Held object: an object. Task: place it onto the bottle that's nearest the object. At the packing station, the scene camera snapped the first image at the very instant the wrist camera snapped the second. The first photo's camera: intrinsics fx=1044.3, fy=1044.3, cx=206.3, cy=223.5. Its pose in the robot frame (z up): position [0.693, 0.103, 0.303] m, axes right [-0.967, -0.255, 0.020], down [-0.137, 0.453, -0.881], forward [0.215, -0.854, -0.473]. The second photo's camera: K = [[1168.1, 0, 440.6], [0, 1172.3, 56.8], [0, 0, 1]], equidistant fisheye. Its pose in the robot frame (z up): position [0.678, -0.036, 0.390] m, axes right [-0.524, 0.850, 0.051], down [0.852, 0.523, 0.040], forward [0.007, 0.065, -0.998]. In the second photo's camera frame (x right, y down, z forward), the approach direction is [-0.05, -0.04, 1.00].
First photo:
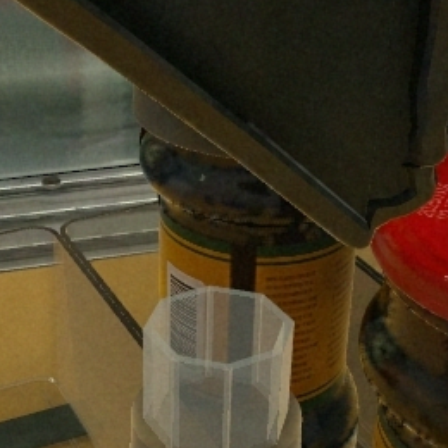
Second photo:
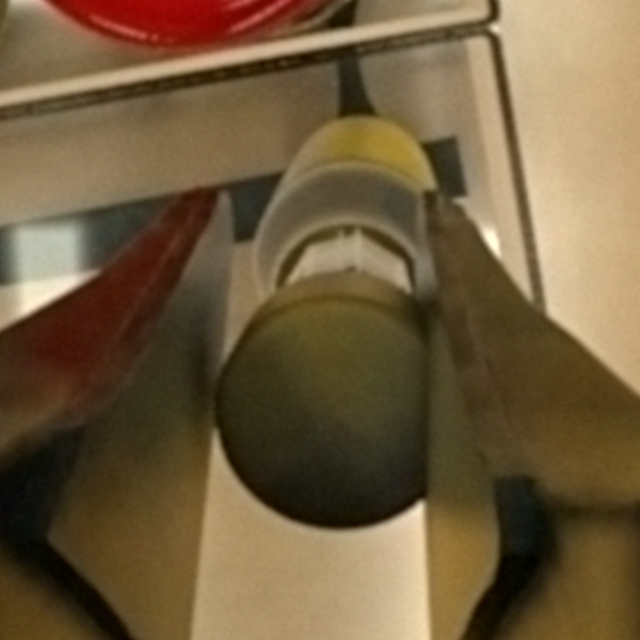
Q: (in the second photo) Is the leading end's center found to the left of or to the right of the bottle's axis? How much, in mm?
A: 0 mm
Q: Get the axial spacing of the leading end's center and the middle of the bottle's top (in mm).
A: 31
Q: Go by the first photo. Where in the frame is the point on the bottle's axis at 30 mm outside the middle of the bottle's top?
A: (225, 127)
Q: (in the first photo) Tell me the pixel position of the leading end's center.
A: (239, 118)
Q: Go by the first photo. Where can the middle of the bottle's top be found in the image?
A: (219, 325)
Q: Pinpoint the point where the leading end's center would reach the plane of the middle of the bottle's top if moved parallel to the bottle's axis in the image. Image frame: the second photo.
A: (349, 313)
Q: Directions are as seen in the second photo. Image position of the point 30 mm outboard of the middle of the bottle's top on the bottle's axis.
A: (340, 387)
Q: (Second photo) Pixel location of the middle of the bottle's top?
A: (346, 323)
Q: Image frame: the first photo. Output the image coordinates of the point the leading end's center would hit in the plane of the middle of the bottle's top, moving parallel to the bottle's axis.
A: (231, 325)
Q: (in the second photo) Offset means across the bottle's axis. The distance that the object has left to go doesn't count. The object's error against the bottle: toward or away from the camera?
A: Toward
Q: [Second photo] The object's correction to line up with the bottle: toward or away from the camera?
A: Away
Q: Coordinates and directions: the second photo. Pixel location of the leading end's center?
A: (342, 377)
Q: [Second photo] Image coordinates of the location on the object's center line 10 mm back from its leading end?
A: (340, 397)
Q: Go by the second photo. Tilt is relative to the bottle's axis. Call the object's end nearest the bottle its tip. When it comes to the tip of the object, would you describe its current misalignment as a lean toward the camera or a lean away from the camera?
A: Away
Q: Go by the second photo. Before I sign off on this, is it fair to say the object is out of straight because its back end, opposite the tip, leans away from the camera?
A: No
